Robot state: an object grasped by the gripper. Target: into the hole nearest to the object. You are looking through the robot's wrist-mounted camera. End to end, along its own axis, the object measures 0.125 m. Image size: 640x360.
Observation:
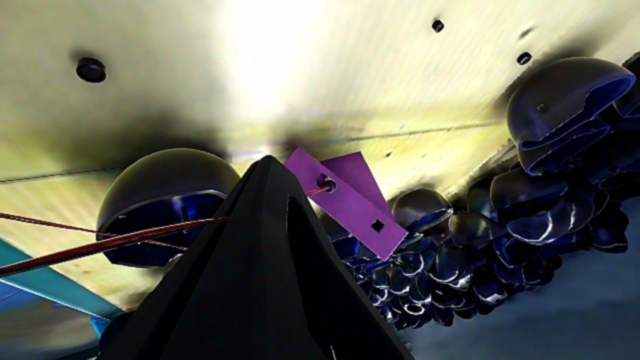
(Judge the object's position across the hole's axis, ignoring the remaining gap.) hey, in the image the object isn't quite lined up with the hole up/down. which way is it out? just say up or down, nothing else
down
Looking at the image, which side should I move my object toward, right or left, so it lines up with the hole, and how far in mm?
Left, 4.9 mm
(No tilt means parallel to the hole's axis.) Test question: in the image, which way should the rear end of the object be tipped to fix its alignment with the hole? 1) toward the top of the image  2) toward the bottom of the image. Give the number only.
1
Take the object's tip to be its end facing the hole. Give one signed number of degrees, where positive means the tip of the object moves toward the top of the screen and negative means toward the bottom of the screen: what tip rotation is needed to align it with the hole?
-14
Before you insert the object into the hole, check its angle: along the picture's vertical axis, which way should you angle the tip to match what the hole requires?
Down
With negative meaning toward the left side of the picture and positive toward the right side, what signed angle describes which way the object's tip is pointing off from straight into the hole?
+5°
